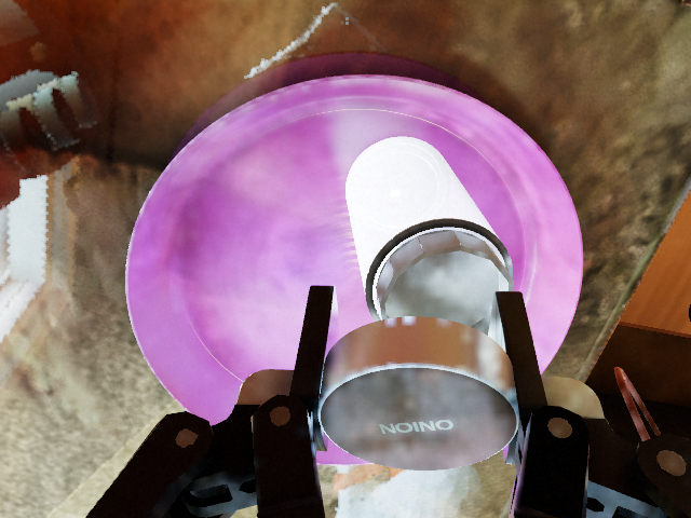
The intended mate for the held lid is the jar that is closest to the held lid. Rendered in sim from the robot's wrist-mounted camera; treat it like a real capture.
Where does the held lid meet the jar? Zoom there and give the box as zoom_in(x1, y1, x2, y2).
zoom_in(230, 98, 650, 518)
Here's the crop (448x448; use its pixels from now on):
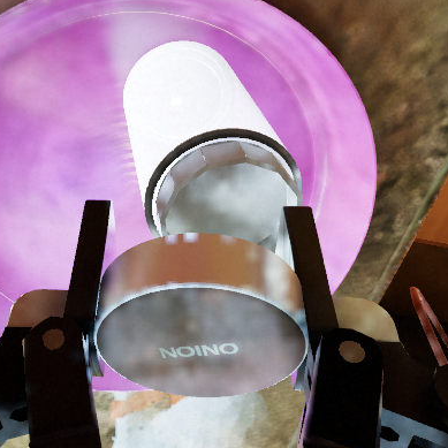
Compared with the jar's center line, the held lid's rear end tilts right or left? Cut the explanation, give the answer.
Left
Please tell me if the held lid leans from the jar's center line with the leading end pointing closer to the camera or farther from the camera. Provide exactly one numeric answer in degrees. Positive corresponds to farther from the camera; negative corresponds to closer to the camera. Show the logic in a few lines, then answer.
Leading end at (199,297)
10 mm back along its center line: (199,337)
If it were straight, that would be at (208,329)
The difference has a component of 7.1 px farther from the camera
At about 3.63 px/mm, that's 7.1 / 3.63 = 2.0 mm
Its rear end leans asin(2.0 / 10) = 12° that way, so its leading end points closer to the camera
Final answer: -12
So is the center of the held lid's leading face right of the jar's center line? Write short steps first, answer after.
Leading end at (199,297), jar at (231,223)
Gap along the axis ≈ 26.7 mm
Pushed straight on, it lands at (179,229)
Its miss has a component of 51.1 px left
Scale that way ≈ 3.93 px/mm
Offset = 51.1 / 3.93 = 13.0 mm
Final answer: No
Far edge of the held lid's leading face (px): (224,348)
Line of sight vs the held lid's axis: 55°
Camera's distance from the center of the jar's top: 16.2 cm
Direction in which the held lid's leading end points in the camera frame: [0.09, -0.69, 0.72]
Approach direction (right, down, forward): [-0.08, -0.48, 0.88]
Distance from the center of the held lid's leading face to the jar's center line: 13.4 mm
